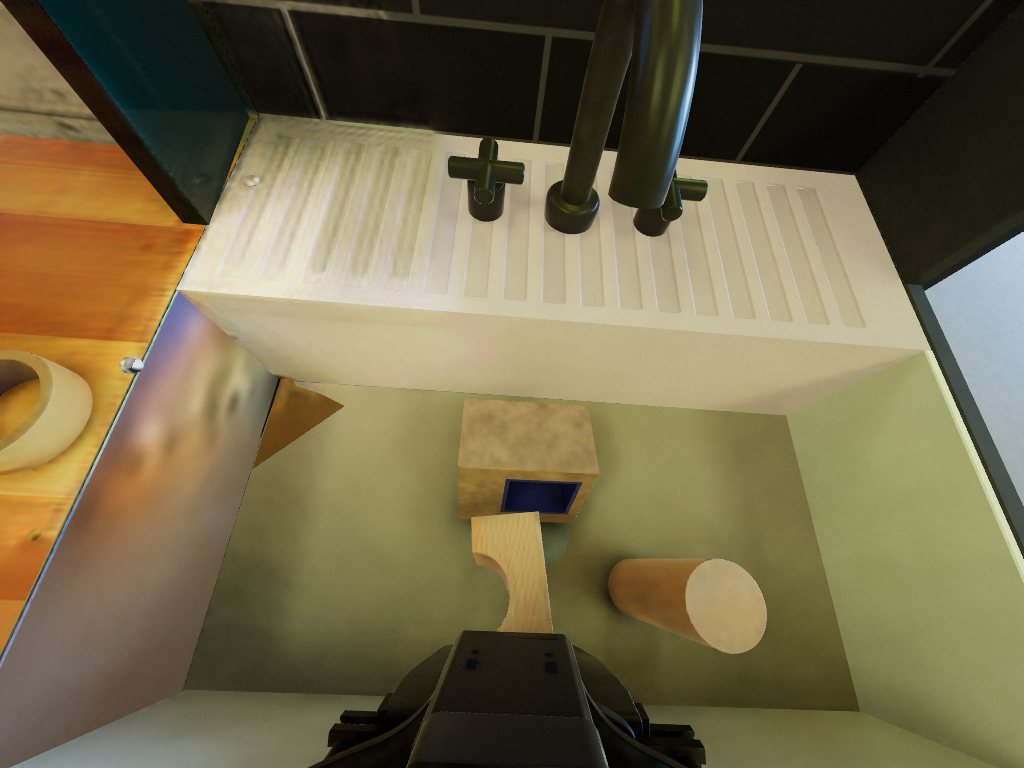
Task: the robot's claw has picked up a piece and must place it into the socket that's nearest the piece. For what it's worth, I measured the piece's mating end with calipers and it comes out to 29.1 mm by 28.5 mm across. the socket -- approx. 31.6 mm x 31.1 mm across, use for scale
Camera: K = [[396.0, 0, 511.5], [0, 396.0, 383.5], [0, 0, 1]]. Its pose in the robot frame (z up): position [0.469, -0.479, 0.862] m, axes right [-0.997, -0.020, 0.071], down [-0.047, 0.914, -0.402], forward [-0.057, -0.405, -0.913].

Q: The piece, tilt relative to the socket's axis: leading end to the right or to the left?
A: Left

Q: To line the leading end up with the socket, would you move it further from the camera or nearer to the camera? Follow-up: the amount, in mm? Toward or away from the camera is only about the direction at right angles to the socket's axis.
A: 5 mm further

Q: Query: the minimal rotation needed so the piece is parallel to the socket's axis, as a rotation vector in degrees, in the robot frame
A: [7, 2, -5]

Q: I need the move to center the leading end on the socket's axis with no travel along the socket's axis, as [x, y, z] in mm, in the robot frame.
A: [-16.6, 1.0, -3.2]

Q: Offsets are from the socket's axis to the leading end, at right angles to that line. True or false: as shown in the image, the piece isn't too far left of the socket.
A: False

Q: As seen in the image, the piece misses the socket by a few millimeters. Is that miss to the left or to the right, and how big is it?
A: To the left, 16 mm

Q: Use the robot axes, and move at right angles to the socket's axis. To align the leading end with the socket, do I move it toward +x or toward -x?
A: -x

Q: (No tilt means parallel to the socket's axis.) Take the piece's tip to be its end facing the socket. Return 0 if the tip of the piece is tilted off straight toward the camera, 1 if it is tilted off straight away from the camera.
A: 0

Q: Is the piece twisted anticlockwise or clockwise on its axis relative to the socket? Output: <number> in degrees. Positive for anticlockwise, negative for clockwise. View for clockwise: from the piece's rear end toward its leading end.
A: 6
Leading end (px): (505, 523)
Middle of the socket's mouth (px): (538, 498)
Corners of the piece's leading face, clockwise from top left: (471, 517), (538, 511), (535, 528), (475, 534)
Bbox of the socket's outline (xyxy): [504, 481, 577, 512]
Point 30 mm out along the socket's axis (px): (542, 561)
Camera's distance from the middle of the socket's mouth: 20.3 cm
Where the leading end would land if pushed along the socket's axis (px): (505, 493)
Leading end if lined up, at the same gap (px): (540, 527)
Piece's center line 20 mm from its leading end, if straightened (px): (504, 569)
